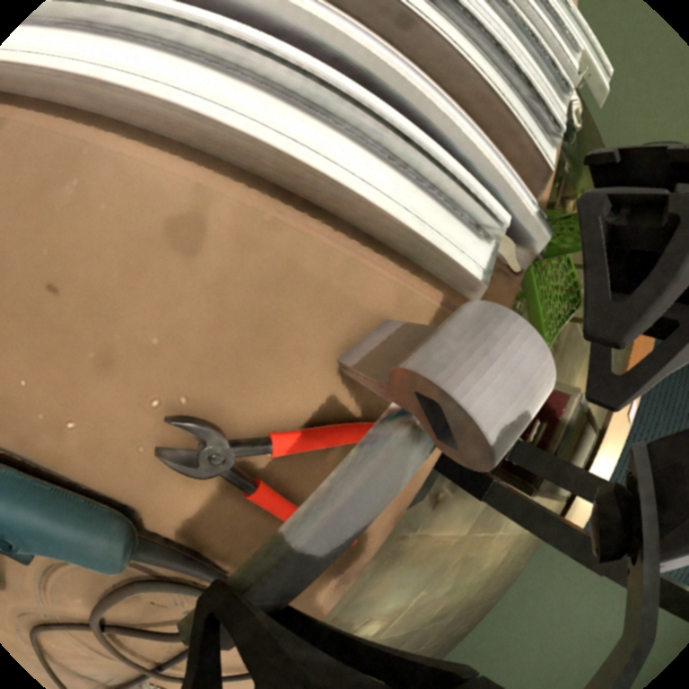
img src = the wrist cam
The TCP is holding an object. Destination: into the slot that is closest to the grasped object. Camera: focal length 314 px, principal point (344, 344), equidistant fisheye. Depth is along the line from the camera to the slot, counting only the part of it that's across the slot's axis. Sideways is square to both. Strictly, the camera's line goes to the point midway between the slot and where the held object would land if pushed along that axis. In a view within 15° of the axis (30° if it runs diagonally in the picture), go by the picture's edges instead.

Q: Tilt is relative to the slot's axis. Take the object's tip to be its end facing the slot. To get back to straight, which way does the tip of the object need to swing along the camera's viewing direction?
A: Away from the camera

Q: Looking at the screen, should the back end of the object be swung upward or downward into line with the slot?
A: upward

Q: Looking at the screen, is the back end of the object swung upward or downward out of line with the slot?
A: downward

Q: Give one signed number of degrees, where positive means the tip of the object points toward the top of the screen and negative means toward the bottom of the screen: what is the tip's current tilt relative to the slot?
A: 7.5

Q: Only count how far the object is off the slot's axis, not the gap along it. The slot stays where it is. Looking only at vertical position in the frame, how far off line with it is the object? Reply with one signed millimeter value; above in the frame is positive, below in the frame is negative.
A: +4.4 mm

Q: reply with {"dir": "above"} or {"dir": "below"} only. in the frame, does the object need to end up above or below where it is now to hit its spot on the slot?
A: {"dir": "below"}
